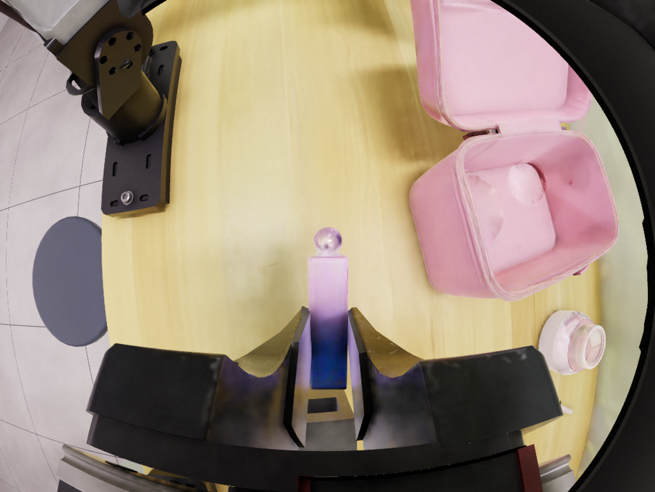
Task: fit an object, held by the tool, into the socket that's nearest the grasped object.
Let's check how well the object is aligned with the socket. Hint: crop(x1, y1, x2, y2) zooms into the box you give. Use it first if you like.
crop(260, 230, 460, 430)
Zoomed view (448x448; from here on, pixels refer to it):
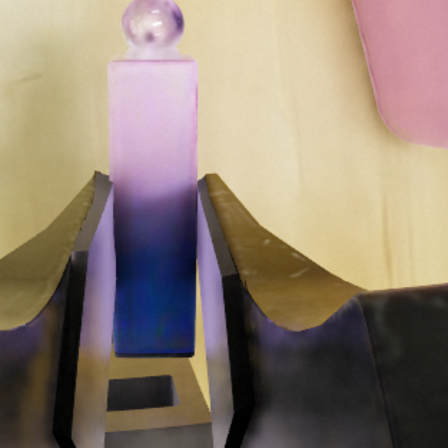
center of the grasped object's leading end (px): (154, 340)
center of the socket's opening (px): (136, 392)
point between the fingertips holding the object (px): (153, 170)
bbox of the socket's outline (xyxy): [96, 374, 181, 412]
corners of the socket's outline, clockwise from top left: (96, 380), (171, 374), (181, 405), (97, 412)
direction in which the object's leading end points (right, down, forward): [0.01, 1.00, 0.04]
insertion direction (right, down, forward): [0.06, 0.99, -0.10]
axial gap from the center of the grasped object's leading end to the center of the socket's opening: 14 mm
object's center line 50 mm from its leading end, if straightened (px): (141, 136)
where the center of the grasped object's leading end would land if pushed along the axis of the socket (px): (157, 391)
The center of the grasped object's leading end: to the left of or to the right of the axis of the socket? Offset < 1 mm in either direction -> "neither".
right
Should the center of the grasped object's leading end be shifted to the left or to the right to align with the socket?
left
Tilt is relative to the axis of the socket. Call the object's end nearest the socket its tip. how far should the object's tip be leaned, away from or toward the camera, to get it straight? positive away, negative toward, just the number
-8°
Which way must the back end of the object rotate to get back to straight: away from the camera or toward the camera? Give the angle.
Away from the camera, 8°
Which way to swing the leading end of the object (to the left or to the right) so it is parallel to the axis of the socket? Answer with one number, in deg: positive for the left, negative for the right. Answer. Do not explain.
-3
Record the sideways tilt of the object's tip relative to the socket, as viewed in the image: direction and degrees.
Left, 3°
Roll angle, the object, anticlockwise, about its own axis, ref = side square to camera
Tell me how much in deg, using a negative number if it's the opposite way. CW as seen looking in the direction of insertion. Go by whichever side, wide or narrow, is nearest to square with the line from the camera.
0
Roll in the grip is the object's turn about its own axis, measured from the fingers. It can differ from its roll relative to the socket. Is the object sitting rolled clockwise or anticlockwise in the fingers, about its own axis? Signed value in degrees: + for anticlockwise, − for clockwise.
0
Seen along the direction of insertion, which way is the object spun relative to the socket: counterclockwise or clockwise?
It's spun clockwise.
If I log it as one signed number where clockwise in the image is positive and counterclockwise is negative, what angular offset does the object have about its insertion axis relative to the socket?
5°
